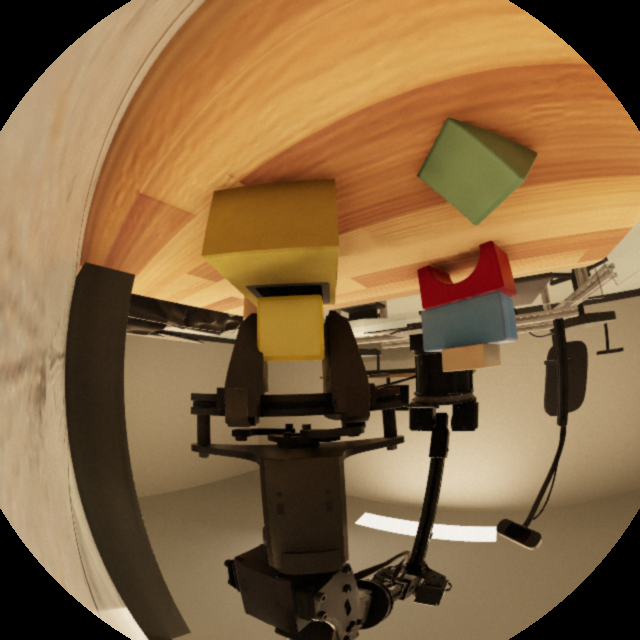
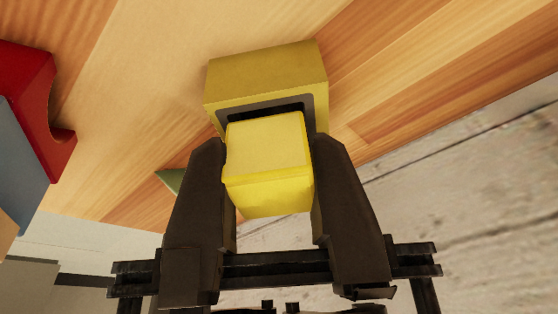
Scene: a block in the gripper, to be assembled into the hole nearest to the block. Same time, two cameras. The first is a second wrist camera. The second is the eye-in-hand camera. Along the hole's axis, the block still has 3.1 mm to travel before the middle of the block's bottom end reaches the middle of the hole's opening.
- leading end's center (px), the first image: [293, 301]
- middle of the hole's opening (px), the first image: [292, 295]
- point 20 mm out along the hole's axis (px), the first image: [292, 334]
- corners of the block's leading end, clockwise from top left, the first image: [256, 296], [321, 293], [323, 305], [270, 307]
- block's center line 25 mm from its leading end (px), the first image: [294, 351]
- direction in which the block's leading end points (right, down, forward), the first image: [-0.03, -0.99, 0.13]
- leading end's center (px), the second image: [270, 139]
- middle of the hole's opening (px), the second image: [271, 133]
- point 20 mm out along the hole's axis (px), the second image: [274, 172]
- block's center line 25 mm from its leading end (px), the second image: [273, 189]
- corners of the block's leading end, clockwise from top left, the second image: [226, 121], [302, 107], [308, 154], [246, 164]
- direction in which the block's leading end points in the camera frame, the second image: [-0.06, -0.77, 0.63]
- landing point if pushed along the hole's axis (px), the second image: [270, 133]
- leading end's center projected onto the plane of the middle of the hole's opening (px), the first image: [293, 295]
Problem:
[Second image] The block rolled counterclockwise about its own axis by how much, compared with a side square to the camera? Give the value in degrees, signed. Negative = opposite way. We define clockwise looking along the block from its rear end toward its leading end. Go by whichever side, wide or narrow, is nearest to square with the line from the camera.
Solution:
+10
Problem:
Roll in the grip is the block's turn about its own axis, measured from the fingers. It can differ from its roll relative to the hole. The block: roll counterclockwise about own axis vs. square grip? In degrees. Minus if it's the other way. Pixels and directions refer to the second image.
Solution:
+9
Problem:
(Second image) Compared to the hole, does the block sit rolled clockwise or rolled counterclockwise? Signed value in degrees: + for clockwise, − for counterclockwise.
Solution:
0
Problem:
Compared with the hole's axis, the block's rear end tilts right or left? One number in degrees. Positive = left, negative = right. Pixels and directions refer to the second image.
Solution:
+1
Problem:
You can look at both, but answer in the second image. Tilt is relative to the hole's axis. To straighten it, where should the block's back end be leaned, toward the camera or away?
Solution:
It should be leaned away from the camera.
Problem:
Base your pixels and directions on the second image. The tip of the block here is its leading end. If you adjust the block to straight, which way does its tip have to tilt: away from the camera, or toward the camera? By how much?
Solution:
Toward the camera, 3 degrees
